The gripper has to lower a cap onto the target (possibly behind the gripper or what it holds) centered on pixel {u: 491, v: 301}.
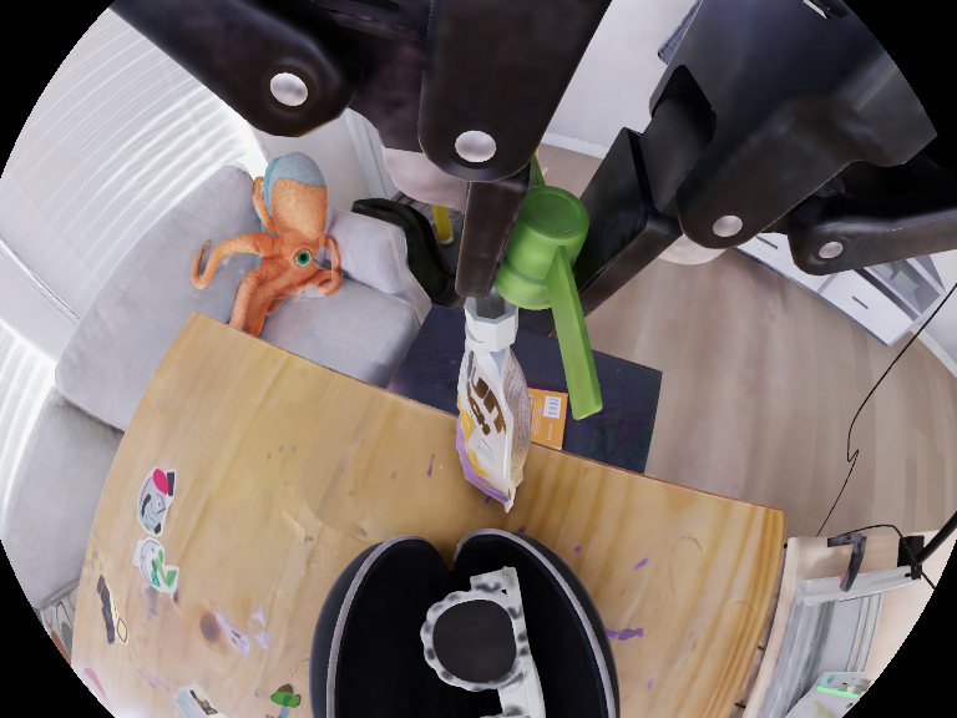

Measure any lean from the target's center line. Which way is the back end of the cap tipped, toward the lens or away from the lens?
Toward the lens
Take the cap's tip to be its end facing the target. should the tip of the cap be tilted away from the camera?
no
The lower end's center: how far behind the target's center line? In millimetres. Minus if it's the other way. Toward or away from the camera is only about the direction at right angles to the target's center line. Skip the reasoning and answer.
+2
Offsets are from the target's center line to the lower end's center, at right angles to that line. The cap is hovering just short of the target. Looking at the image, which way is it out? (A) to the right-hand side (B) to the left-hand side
A
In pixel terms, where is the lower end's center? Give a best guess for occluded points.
(530, 272)
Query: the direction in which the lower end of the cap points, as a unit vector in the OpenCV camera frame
[-0.06, 0.32, 0.95]
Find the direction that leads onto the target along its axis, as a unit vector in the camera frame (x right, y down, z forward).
[0.07, 0.48, 0.88]
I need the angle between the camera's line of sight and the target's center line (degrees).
37.8
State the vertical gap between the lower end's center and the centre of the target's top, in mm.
8
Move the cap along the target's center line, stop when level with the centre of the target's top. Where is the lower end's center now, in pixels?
(529, 295)
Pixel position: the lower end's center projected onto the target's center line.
(490, 279)
